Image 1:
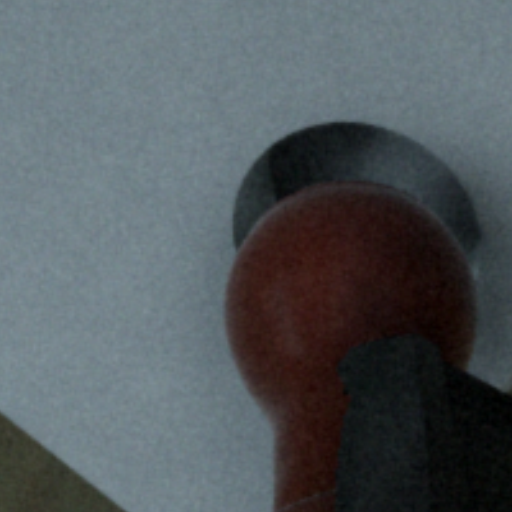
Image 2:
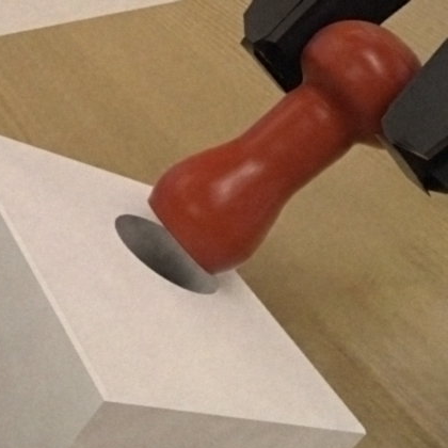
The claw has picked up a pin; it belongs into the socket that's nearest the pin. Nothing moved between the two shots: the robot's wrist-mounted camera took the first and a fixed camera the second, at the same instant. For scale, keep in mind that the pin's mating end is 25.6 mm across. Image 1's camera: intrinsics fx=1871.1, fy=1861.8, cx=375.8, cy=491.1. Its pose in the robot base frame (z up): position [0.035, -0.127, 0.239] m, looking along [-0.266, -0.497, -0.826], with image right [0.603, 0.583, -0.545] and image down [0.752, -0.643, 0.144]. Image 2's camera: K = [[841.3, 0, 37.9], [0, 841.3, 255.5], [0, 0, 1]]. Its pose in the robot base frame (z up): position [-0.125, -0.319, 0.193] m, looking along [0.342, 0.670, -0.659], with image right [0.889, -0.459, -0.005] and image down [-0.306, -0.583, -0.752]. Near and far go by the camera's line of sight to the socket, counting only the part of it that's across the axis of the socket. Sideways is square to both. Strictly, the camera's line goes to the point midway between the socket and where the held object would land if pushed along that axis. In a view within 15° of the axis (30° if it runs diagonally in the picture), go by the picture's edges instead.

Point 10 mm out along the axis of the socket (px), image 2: (193, 216)
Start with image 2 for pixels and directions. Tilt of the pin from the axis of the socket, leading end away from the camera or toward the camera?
Toward
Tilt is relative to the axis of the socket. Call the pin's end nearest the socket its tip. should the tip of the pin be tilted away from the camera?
yes
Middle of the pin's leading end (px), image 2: (179, 238)
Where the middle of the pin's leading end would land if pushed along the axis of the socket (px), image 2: (167, 253)
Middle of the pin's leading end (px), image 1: (346, 260)
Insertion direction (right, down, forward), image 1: [0.19, -0.56, 0.81]
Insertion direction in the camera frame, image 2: [-0.49, 0.76, 0.42]
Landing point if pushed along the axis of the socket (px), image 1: (354, 241)
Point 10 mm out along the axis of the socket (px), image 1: (336, 284)
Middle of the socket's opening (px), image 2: (167, 253)
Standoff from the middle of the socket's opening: 4.3 mm
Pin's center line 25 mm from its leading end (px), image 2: (272, 160)
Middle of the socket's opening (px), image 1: (355, 240)
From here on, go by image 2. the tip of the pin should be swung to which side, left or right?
right
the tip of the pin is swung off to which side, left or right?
left
